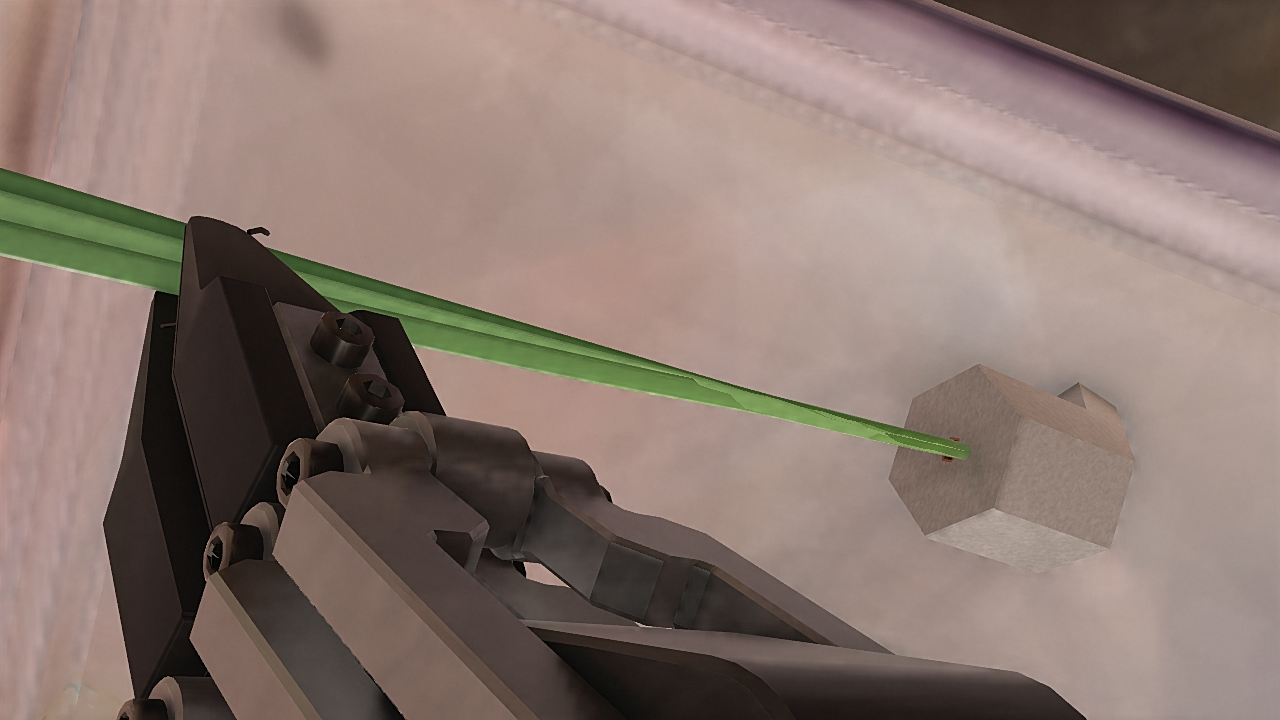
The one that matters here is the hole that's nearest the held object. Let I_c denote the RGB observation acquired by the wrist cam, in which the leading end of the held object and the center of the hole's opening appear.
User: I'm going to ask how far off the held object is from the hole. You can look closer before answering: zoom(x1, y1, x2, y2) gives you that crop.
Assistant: zoom(910, 370, 1050, 510)
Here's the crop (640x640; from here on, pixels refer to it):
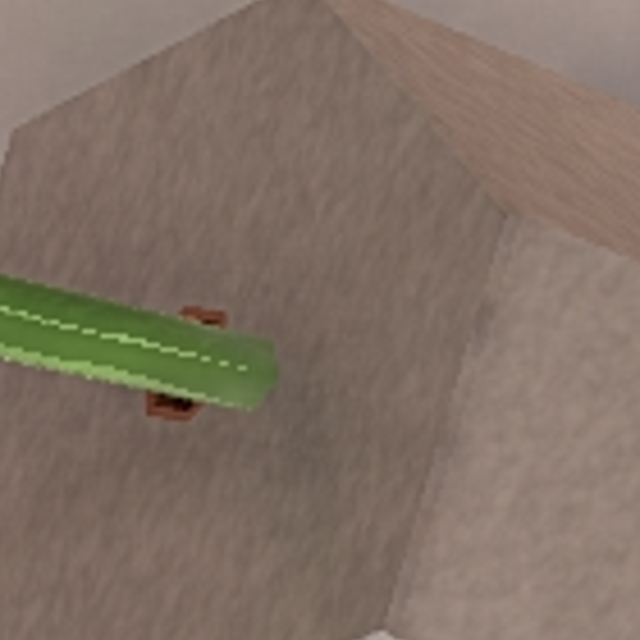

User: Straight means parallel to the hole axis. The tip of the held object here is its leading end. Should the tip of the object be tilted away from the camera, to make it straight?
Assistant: No

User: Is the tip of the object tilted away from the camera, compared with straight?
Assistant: Yes

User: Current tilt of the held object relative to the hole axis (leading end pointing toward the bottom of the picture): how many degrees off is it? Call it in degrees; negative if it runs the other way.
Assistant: -4

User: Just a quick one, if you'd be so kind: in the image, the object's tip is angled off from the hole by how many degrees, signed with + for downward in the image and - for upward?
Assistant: -4°

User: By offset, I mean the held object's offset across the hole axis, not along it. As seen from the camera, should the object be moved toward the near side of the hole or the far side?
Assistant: far

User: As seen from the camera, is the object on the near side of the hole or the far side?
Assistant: near
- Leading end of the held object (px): [257, 376]
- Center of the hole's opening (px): [186, 364]
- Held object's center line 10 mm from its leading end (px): [122, 342]
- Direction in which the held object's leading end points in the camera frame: [0.77, 0.20, 0.61]
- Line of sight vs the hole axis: 48°
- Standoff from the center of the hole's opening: 0.2 cm
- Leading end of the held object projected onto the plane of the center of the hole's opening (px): [285, 386]
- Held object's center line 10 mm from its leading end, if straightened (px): [99, 317]
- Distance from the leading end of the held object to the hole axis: 0.7 cm
